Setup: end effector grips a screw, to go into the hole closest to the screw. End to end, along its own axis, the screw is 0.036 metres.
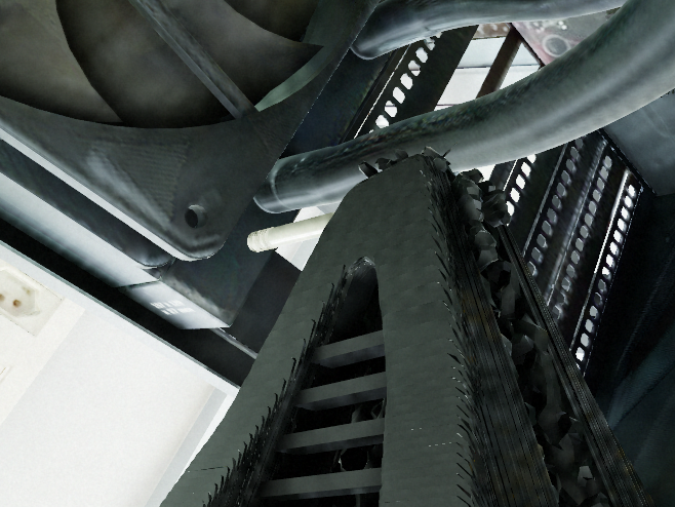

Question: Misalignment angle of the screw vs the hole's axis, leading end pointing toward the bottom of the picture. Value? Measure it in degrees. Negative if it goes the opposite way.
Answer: 0
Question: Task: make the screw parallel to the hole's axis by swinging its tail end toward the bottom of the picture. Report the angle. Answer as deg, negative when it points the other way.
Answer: 0
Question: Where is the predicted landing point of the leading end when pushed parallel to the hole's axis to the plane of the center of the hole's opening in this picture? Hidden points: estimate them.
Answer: (216, 251)
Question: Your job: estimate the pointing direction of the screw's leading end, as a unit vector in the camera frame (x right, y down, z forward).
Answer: [-0.71, 0.15, 0.69]
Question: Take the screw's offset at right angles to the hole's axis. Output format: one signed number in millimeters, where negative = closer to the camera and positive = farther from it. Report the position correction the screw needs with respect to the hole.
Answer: -1.7
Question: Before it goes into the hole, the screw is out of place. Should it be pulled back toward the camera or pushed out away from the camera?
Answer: Pulled back
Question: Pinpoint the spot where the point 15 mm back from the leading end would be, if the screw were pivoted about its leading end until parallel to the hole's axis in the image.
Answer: (302, 231)
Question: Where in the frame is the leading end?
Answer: (255, 242)
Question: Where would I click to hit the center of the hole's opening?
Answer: (196, 216)
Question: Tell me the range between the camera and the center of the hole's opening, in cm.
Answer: 14.1 cm
